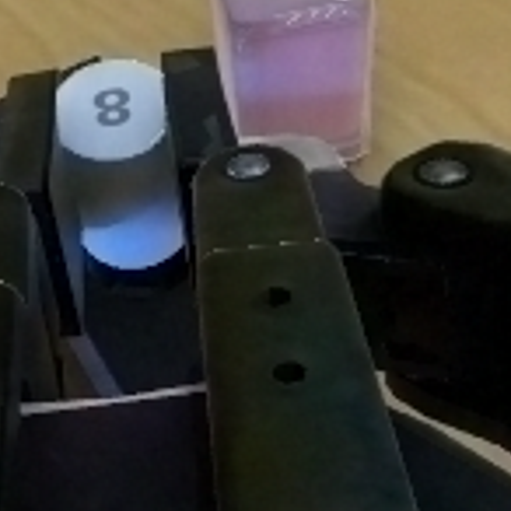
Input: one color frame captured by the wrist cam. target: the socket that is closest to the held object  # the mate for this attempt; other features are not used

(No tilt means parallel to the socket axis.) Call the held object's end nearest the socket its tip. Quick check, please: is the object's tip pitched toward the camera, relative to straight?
No
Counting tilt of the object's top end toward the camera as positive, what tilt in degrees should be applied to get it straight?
-9°
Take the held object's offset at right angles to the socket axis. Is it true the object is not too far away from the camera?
Yes
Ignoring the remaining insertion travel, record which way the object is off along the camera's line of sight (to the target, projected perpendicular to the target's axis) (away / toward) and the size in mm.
Toward, 3.4 mm
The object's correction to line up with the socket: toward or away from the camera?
Away
